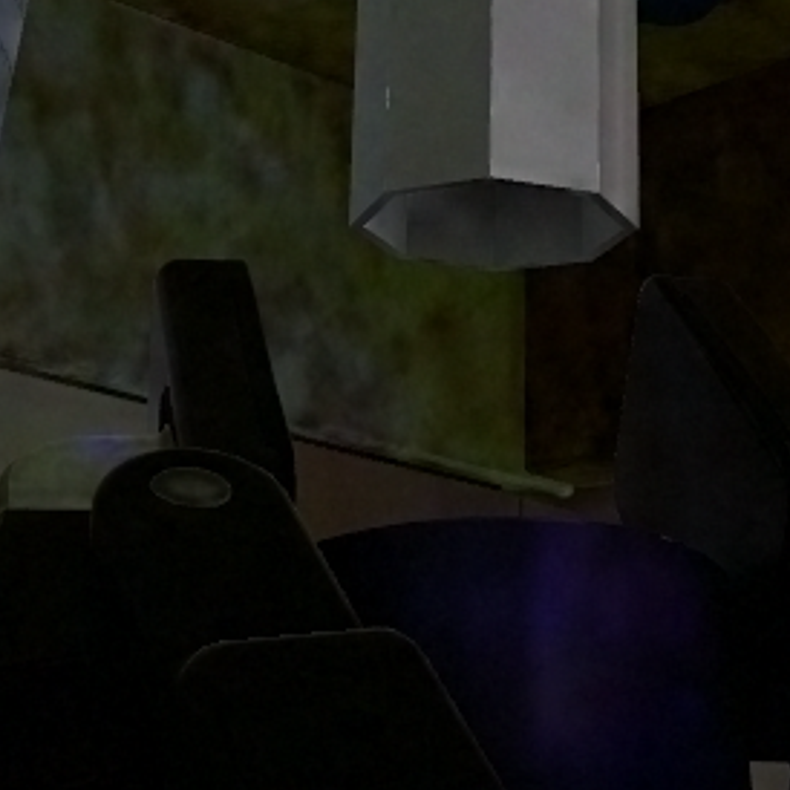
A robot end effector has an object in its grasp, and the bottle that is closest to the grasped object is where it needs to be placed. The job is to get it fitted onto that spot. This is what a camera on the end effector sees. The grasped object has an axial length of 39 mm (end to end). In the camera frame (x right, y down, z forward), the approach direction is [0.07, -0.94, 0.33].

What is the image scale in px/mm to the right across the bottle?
12.1
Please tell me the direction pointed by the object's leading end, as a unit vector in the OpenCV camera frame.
[0.02, -0.88, 0.47]
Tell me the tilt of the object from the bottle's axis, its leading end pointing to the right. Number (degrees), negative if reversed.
-4
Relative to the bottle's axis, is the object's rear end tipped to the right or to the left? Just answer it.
right
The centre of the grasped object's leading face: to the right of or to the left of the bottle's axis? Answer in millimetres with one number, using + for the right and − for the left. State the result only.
-0.6
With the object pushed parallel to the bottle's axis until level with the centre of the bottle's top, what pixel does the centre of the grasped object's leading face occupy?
[486, 175]
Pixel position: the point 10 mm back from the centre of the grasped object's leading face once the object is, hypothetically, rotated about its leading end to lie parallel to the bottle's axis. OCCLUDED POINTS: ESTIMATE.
[478, 736]
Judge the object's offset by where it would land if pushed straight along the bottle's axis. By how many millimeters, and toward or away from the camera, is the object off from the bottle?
12.2 mm toward the camera.
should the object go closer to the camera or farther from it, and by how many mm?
farther from the camera, 12.2 mm
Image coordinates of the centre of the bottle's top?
[493, 227]
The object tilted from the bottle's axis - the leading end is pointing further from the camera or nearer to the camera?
further
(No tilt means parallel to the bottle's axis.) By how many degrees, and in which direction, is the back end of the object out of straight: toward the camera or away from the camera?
8°, toward the camera
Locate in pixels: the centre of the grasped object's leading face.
[480, 596]
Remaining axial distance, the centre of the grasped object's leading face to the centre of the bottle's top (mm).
32.9 mm
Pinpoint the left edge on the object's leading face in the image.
[240, 602]
